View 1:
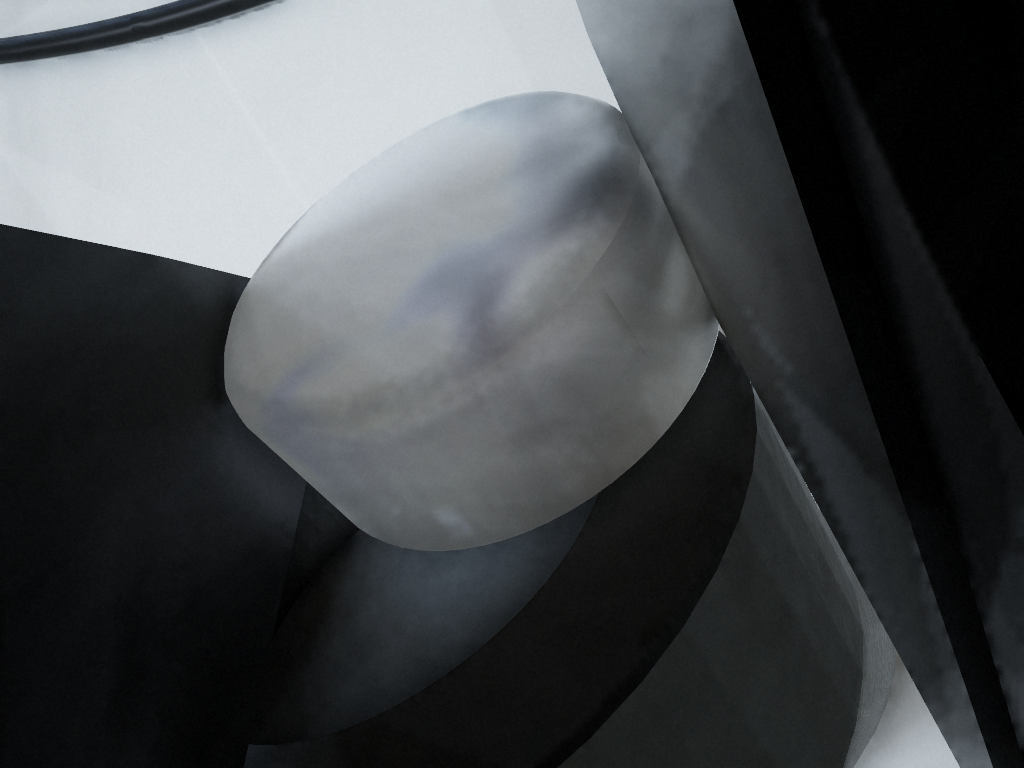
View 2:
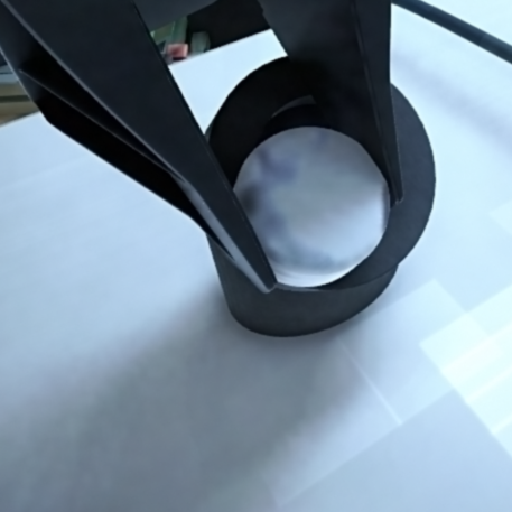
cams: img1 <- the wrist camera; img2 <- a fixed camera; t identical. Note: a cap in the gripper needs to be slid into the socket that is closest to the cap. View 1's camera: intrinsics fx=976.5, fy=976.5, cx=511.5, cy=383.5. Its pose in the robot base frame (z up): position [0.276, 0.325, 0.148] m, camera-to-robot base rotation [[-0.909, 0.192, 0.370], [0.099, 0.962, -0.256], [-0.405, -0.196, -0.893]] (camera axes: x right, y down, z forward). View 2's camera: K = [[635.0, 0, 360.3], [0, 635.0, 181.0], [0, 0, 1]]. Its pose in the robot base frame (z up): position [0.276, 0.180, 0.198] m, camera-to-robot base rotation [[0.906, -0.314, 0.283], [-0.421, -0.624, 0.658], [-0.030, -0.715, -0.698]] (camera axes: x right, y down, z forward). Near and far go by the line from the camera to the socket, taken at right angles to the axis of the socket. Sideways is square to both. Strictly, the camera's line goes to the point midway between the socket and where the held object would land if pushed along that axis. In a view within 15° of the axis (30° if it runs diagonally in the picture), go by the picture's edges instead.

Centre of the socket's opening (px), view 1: (386, 528)
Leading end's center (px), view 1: (512, 368)
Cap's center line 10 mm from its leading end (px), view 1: (458, 295)
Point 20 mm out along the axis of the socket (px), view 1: (258, 372)
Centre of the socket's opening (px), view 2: (329, 167)
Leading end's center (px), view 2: (303, 215)
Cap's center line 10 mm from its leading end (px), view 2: (310, 205)
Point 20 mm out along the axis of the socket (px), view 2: (354, 153)
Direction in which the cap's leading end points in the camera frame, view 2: [-0.27, 0.32, 0.91]
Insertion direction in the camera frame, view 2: [-0.38, 0.17, 0.91]
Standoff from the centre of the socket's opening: 6 mm
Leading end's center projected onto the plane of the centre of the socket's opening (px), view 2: (297, 217)
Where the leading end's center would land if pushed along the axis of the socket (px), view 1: (540, 411)
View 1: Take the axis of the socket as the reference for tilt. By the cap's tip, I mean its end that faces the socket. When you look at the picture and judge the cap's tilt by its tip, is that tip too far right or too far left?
The tip is too far right.
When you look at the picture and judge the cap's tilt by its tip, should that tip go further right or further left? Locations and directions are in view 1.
The tip should go further left.
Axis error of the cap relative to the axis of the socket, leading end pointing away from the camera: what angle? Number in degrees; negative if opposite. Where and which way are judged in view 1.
10
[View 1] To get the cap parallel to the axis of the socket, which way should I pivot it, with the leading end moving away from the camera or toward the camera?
Toward
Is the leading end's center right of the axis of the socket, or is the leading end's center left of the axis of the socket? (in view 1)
Right
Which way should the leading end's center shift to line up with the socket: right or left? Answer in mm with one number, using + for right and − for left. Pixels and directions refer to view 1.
-19
